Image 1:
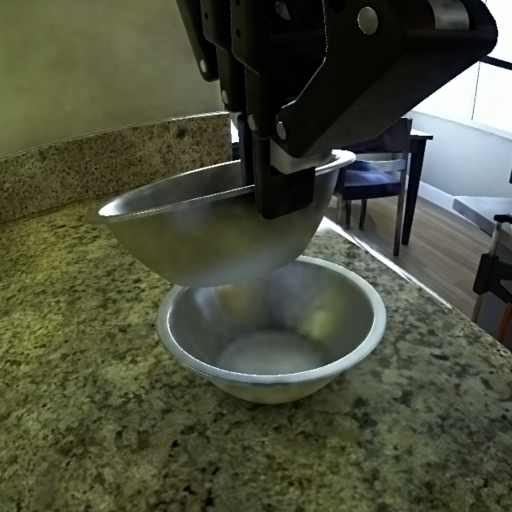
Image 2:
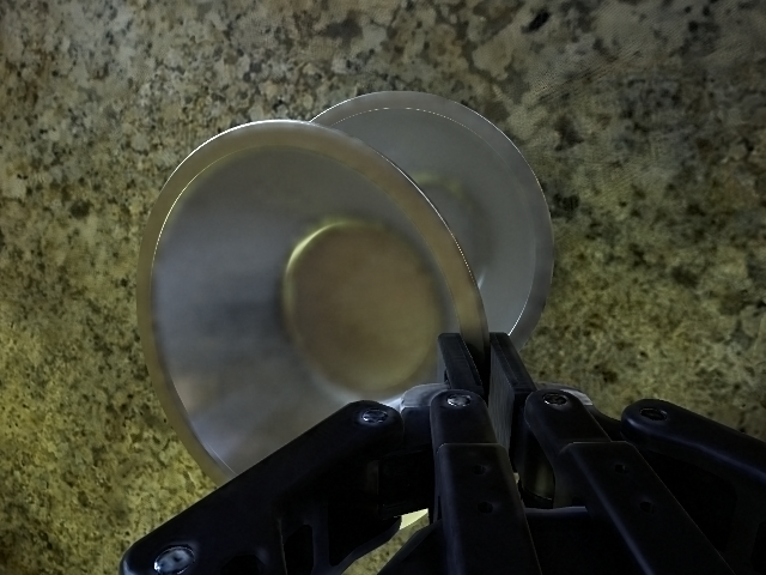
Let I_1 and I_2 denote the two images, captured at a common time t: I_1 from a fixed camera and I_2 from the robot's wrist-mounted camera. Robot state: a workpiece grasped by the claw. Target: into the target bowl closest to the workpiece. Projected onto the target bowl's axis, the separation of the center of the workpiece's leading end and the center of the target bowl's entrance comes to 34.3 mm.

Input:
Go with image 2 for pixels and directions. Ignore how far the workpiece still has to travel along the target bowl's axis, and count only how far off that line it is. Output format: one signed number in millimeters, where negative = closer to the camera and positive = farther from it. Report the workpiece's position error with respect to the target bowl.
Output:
9.2
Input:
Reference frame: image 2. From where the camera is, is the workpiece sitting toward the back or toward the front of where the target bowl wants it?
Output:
back
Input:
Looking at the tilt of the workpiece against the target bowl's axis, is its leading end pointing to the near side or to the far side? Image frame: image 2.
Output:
Near side
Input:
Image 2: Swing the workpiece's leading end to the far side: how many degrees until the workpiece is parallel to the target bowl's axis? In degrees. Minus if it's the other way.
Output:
13
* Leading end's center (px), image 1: x=236, y=260
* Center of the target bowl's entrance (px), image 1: x=270, y=304
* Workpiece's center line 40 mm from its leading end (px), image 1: x=220, y=190
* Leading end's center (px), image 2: x=359, y=310
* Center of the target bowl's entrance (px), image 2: x=389, y=253
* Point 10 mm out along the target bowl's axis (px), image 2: x=382, y=255
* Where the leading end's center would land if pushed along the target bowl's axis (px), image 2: x=384, y=297
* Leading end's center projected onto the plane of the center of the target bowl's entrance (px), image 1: x=240, y=312
